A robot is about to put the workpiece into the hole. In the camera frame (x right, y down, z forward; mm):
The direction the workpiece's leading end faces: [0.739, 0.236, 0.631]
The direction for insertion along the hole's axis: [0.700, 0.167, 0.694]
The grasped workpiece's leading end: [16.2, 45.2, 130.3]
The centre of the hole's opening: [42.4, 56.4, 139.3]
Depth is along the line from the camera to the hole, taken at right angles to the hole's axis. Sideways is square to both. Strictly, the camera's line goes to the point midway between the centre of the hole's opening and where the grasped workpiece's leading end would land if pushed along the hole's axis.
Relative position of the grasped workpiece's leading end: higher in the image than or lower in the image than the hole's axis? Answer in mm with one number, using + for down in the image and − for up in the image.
-10.9
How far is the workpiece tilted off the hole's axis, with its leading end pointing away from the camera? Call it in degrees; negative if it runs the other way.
-2.3
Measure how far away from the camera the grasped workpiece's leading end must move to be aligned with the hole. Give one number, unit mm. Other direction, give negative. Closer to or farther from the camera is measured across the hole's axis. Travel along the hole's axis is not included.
-8.5
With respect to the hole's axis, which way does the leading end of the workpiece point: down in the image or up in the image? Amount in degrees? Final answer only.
down, 5.3°
